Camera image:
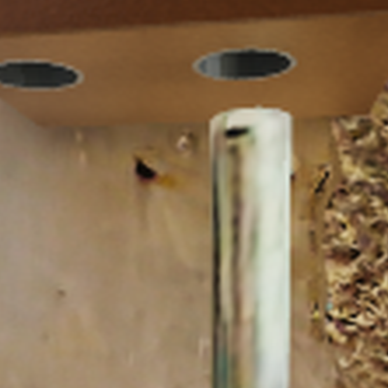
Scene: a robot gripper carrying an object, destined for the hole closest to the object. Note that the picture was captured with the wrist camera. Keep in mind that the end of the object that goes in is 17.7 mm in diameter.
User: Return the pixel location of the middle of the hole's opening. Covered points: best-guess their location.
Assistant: (243, 65)
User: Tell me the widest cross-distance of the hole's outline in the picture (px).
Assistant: 93
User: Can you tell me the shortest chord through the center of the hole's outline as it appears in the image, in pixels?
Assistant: 28
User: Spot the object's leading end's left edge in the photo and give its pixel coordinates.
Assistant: (210, 122)
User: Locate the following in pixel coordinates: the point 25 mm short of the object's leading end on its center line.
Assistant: (250, 235)
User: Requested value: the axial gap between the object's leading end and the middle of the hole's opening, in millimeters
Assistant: 11.3
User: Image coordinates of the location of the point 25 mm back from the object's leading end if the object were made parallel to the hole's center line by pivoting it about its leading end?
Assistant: (248, 236)
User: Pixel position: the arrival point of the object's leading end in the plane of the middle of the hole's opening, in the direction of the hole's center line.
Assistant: (251, 66)
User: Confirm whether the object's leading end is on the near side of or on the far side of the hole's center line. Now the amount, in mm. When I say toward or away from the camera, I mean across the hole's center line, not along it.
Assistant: Hard to tell from this view: somewhere between 9.0 mm to the near side and 2.0 mm to the far side. I'd look again from closer, or from another side.
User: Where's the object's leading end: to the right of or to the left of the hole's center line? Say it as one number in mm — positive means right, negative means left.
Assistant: 1.7
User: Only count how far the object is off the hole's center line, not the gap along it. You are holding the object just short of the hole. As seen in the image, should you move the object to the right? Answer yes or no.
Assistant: No
